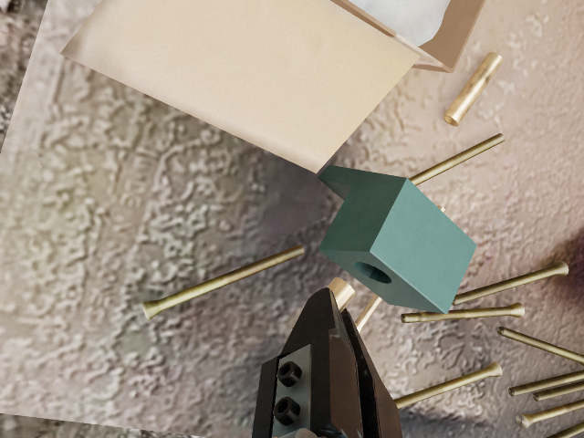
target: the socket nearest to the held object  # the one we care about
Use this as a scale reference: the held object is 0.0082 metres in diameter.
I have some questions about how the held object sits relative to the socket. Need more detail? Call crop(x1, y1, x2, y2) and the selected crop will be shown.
crop(310, 230, 420, 340)
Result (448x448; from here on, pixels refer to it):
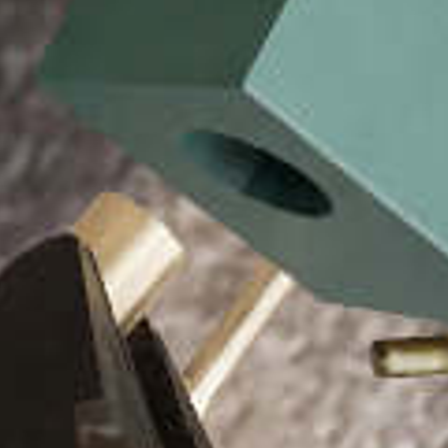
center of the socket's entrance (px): (255, 173)
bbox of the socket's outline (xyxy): [179, 129, 332, 217]
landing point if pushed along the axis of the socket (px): (206, 105)
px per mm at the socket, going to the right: 12.3
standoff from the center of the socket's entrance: 11.2 mm
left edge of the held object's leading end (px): (100, 193)

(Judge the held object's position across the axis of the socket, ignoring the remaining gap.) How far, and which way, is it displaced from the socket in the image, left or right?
5.9 mm left
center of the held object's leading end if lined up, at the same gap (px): (195, 291)
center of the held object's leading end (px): (143, 228)

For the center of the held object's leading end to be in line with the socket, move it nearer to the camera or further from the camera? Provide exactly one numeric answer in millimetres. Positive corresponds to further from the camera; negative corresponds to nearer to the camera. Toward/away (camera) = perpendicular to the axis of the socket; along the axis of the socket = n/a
10.5

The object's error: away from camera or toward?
Toward the camera.

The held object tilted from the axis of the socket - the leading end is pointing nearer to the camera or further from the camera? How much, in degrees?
further, 2°

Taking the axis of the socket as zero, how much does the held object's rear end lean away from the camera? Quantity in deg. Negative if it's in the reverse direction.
-2

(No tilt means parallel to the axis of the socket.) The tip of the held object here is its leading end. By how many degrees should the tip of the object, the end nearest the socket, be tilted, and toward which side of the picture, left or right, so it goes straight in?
12° to the left

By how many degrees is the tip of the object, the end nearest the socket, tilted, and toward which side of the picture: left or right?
12° to the right
